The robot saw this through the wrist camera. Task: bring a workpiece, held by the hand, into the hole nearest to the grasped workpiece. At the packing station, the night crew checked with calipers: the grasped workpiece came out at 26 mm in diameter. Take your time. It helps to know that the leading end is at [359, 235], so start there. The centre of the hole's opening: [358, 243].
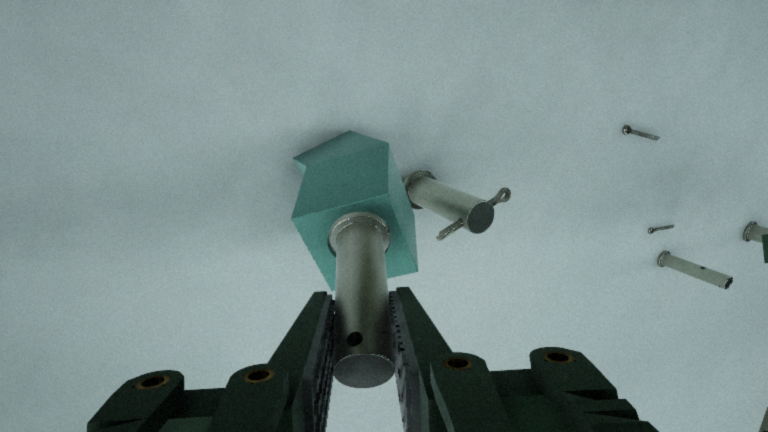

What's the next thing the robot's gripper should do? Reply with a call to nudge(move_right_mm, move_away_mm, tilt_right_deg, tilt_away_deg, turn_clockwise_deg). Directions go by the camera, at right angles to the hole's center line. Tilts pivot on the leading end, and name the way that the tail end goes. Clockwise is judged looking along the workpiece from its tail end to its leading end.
nudge(-0.5, 12.7, -4, -1, 0)
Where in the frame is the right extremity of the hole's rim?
[388, 246]
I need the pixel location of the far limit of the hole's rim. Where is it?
[356, 265]
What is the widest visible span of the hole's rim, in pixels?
61 px
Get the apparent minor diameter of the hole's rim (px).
47 px
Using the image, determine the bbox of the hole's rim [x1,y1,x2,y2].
[327, 218, 388, 265]
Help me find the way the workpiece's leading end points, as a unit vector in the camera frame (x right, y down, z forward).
[-0.06, -0.61, 0.79]
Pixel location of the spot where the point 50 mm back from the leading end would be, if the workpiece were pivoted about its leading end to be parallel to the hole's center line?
[351, 329]
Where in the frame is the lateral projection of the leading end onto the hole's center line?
[356, 257]
